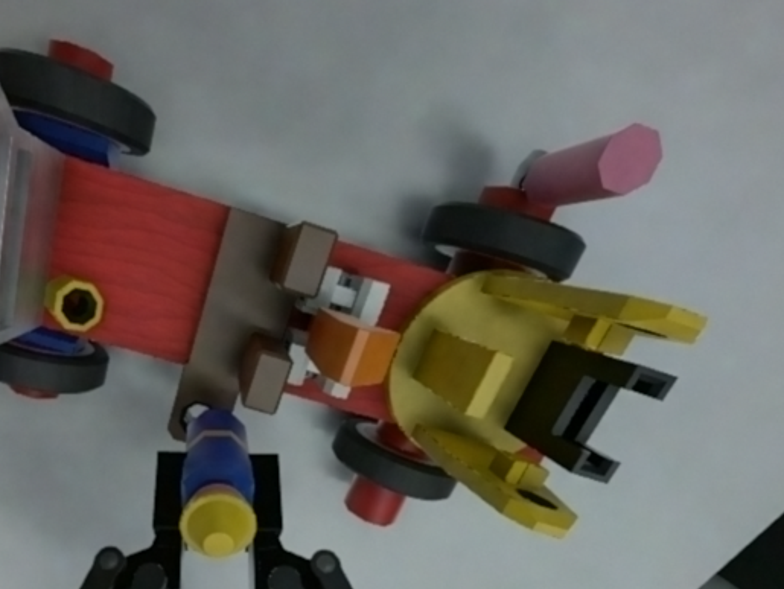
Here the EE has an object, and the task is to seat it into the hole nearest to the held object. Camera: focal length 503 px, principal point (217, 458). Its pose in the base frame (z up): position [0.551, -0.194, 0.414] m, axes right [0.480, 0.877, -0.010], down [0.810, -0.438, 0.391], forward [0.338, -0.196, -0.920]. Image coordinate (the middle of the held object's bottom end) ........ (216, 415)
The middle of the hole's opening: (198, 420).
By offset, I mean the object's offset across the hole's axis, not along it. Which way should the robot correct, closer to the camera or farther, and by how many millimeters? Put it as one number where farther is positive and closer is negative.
+3.7 mm
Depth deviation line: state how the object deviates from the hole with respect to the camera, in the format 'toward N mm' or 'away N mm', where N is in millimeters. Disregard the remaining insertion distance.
toward 3.7 mm
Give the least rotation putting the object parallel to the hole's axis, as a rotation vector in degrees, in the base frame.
[-1, -4, 0]
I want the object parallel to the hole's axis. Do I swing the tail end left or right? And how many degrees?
1 deg left
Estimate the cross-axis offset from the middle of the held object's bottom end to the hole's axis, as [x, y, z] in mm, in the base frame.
[0.0, -6.6, 0.0]
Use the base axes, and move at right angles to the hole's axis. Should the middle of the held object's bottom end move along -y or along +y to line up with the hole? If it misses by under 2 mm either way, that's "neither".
-y
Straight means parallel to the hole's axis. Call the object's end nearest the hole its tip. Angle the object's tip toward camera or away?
away
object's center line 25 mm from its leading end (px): (216, 449)
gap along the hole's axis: 4.4 mm
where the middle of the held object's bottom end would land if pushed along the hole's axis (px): (216, 410)
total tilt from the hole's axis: 4 deg
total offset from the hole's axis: 6.6 mm
